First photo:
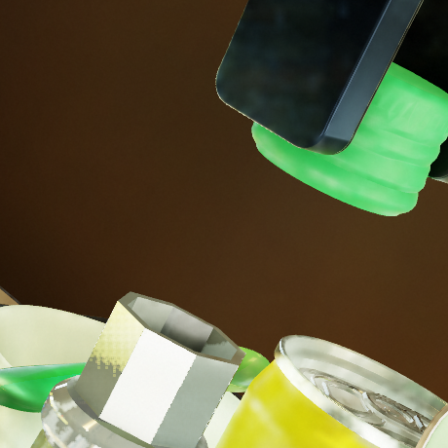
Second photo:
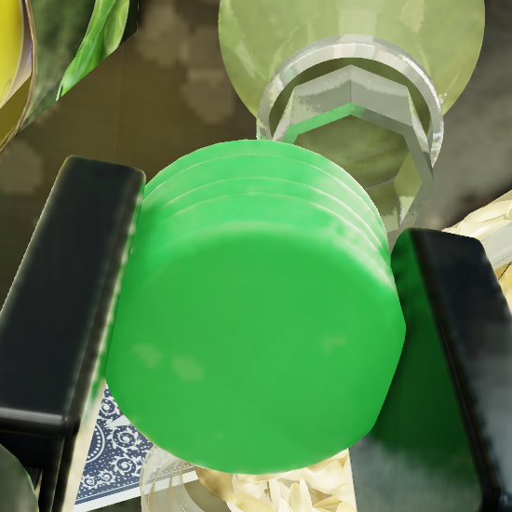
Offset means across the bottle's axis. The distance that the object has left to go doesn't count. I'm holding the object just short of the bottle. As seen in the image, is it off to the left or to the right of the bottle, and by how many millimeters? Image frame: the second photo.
To the left, 9.7 mm
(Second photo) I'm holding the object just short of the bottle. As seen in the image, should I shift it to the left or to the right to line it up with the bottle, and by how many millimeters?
To the right, 9.7 mm
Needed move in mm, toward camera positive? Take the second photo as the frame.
-4.1 mm
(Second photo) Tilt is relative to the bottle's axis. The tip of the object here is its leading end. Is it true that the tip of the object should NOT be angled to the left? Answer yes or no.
yes
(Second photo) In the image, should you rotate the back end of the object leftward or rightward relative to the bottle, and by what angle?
Leftward, 5°
